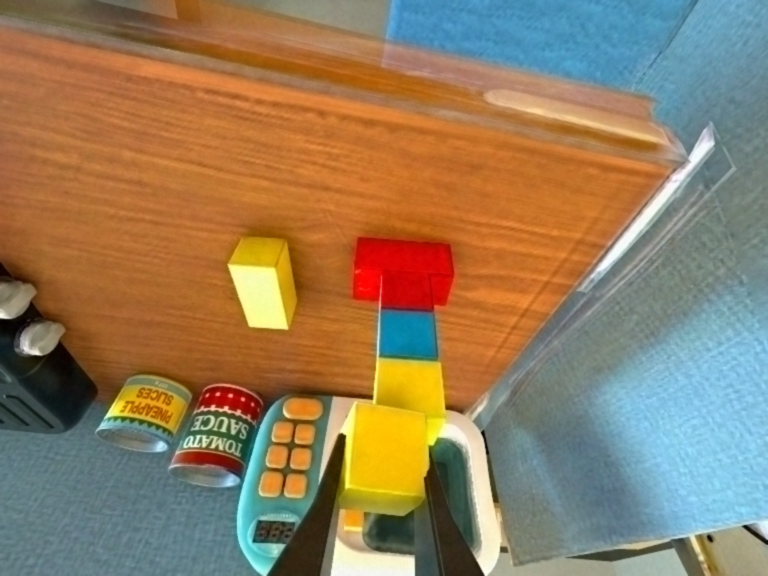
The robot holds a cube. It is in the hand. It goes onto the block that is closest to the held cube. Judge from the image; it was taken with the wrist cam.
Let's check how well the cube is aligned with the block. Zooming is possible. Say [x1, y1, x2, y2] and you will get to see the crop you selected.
[280, 310, 540, 570]
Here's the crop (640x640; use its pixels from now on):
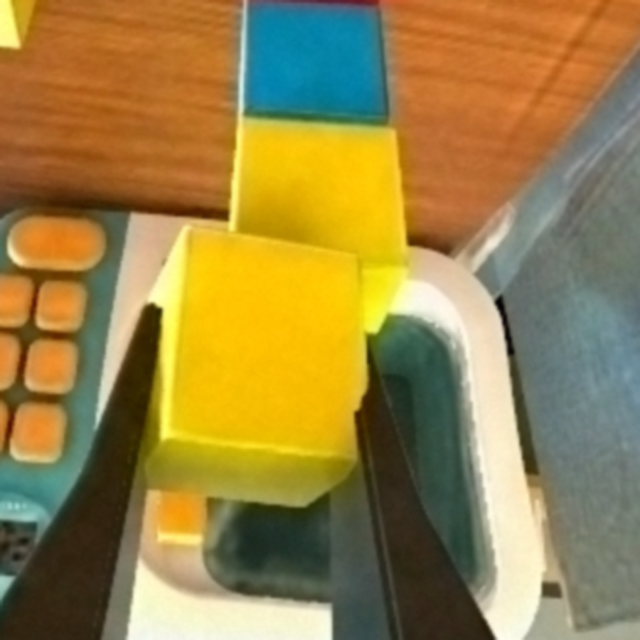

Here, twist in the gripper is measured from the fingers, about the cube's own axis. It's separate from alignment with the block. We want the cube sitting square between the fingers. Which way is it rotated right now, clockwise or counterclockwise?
Right now it's rotated clockwise, by 11.6°.

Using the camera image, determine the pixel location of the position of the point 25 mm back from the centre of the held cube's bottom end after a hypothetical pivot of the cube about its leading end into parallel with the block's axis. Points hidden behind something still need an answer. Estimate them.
(243, 442)

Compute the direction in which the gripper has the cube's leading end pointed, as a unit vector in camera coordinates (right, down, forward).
[0.04, -0.71, 0.70]

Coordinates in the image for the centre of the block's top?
(311, 299)

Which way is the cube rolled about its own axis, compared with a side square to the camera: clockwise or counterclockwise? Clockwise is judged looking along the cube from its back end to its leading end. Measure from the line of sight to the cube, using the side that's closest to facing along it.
clockwise

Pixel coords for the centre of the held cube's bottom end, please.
(250, 274)

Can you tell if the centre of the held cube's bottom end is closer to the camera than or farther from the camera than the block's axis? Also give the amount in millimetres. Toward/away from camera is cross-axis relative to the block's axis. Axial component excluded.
closer, 17.0 mm

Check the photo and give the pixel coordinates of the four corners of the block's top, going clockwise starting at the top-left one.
(230, 257), (411, 269), (381, 335), (222, 325)

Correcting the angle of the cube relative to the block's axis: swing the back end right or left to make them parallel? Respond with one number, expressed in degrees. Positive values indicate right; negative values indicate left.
0.1

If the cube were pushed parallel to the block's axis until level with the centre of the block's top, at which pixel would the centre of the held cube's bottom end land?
(251, 255)

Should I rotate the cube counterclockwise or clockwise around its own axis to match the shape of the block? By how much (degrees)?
counterclockwise, 11.9°

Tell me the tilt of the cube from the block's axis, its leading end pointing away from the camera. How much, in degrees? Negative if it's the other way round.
-0.6

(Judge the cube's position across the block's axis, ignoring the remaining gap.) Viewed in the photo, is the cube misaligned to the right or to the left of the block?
Left

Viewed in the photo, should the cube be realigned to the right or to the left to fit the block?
Right

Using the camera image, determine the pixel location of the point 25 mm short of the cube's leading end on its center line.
(243, 442)

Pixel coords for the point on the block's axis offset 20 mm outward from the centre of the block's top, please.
(312, 419)

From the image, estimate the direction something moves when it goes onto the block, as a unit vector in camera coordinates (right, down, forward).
[0.04, -0.71, 0.71]
